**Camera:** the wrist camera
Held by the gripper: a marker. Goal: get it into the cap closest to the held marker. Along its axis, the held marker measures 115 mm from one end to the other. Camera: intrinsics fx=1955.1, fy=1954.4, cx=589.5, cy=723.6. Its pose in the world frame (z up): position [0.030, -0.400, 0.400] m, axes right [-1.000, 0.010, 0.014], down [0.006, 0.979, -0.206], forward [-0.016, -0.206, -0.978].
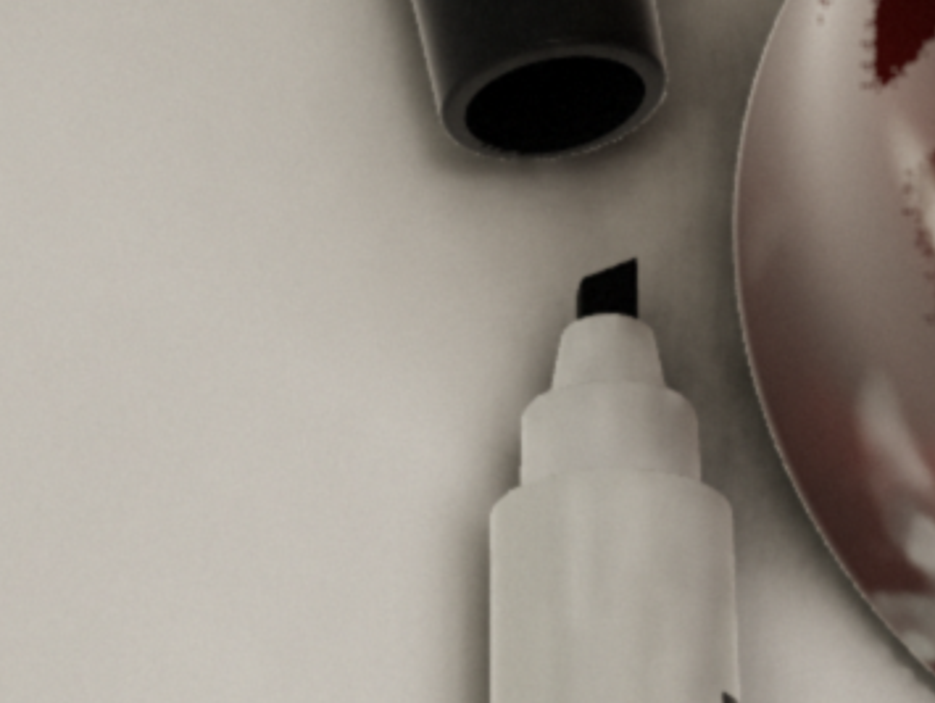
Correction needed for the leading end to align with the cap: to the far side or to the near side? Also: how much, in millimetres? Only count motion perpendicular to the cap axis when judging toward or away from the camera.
near side, 1.6 mm
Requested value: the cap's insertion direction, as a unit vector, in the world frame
[0.16, -0.99, 0.00]
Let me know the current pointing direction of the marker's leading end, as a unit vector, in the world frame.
[0.01, -1.00, -0.09]
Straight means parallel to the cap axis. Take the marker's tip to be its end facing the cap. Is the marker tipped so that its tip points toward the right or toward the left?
Its tip points toward the right.
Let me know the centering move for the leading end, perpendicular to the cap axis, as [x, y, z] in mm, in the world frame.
[2.1, 0.4, 1.4]
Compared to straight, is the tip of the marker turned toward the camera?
No
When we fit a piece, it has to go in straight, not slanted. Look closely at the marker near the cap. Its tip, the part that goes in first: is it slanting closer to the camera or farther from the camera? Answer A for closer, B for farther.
B
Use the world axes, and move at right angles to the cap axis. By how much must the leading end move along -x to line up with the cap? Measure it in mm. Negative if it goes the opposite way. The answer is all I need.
-2.1
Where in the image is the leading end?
(612, 265)
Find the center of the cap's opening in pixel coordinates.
(554, 104)
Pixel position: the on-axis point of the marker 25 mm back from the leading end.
(620, 592)
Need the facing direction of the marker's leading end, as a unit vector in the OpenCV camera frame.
[-0.02, -0.96, 0.29]
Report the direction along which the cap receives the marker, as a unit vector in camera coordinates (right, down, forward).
[-0.17, -0.97, 0.20]
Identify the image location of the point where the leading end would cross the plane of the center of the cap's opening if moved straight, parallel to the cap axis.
(583, 110)
